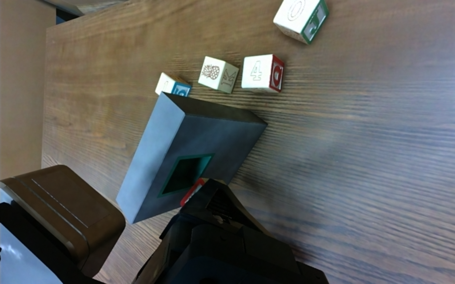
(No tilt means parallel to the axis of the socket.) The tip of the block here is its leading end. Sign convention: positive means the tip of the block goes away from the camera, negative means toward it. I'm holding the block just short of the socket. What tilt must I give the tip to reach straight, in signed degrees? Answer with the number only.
-6
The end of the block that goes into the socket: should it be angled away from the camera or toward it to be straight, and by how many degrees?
Toward the camera, 6°
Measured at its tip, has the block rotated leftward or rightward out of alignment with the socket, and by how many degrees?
Rightward, 6°
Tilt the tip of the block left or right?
Left
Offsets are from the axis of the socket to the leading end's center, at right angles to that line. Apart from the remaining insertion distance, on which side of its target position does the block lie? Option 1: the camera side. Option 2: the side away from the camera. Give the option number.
2
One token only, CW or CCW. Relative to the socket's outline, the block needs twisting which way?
CCW
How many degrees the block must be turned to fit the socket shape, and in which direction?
10° counterclockwise
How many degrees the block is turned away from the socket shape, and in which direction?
10° clockwise
